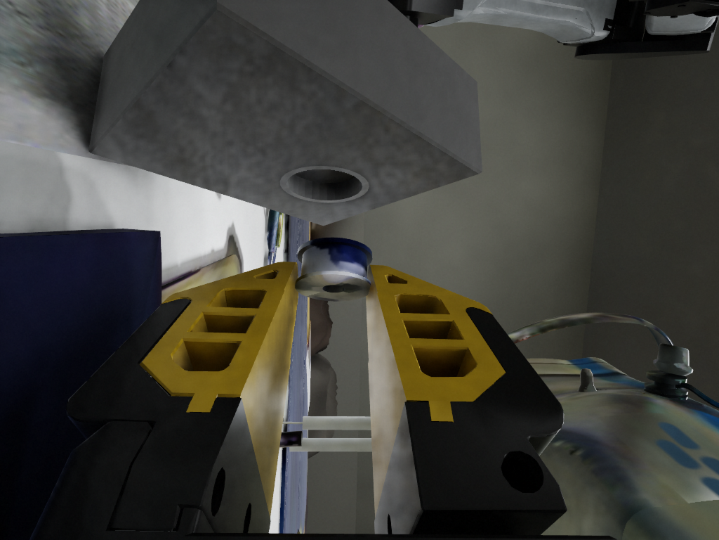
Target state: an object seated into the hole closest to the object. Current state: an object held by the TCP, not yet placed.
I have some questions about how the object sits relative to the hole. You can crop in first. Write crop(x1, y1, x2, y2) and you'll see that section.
crop(230, 120, 420, 310)
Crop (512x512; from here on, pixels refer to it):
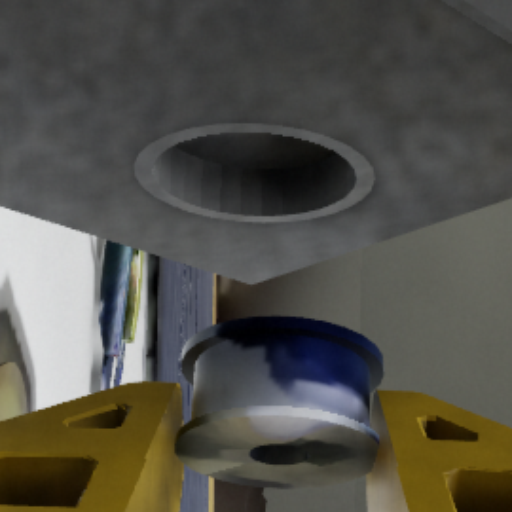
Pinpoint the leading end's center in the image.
(283, 362)
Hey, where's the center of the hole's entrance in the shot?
(255, 177)
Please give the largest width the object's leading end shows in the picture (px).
202
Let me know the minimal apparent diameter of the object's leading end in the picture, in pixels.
85
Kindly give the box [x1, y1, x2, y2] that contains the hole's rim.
[152, 132, 355, 216]
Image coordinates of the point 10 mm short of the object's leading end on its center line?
(279, 447)
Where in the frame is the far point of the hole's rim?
(255, 216)
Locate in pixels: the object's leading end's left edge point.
(181, 357)
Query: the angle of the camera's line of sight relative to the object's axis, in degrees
65
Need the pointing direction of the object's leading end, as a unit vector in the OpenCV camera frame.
[0.01, -0.92, 0.39]
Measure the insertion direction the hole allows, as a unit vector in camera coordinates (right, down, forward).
[0.01, -0.97, 0.22]
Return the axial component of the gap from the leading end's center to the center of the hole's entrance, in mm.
23.5
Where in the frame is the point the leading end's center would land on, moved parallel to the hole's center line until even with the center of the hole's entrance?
(287, 161)
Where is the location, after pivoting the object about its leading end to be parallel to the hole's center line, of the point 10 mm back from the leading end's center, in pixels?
(281, 452)
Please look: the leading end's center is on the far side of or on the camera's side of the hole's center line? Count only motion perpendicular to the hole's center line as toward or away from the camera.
Camera's side
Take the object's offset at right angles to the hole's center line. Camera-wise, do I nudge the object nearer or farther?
farther
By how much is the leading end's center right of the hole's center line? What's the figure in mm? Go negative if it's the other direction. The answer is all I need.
3.7
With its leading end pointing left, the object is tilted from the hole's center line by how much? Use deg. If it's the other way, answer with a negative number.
-1
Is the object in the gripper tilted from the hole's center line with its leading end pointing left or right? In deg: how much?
1° right
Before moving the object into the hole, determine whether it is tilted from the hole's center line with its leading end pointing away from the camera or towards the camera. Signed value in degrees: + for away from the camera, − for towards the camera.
10
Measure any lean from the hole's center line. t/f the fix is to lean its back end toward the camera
false
